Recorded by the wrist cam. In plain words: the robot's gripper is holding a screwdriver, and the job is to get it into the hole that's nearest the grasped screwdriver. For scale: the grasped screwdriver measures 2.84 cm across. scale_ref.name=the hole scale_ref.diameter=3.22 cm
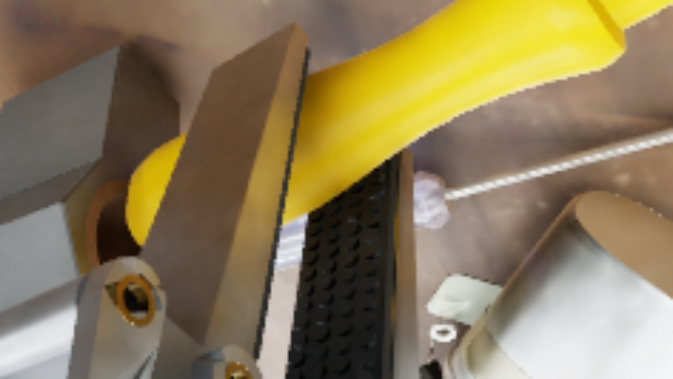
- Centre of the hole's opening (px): (140, 261)
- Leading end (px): (147, 224)
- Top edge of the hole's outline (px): (118, 194)
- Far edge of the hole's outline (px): (172, 249)
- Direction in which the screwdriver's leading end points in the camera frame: [-0.69, 0.44, 0.58]
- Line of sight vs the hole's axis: 58°
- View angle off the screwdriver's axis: 53°
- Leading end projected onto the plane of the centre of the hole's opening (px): (143, 226)

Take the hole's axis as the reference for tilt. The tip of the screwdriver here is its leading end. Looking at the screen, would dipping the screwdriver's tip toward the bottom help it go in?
No

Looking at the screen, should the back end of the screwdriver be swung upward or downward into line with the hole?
downward

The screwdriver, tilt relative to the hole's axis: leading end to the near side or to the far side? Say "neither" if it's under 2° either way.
Far side

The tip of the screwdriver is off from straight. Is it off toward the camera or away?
away

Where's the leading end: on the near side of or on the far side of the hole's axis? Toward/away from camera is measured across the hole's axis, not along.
Far side
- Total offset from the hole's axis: 10 mm
